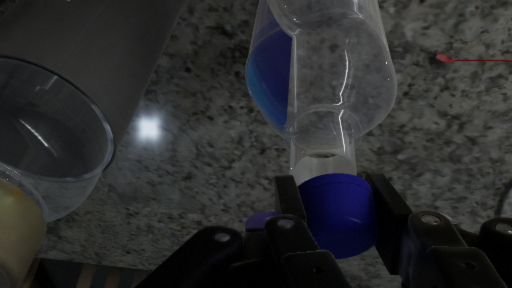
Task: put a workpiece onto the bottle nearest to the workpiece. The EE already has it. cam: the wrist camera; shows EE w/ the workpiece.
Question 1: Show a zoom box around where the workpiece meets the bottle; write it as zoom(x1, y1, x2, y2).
zoom(280, 120, 420, 260)
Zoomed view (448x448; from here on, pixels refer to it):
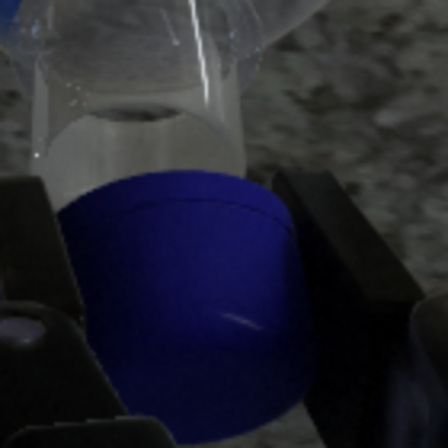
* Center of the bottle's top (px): [136, 169]
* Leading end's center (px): [163, 243]
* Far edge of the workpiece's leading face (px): [163, 307]
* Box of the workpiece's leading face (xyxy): [35, 168, 292, 308]
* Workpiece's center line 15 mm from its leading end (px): [182, 358]
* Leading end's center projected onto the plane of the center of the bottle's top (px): [161, 196]
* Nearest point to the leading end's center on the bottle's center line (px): [137, 216]
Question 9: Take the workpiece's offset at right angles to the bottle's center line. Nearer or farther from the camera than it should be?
farther
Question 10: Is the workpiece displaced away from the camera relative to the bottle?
Yes
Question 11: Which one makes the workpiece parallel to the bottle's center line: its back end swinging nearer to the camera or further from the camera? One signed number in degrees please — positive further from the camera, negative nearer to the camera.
-7.4
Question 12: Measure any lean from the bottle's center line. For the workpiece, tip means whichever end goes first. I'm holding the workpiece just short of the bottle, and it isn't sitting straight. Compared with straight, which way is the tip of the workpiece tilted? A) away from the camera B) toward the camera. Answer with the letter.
B
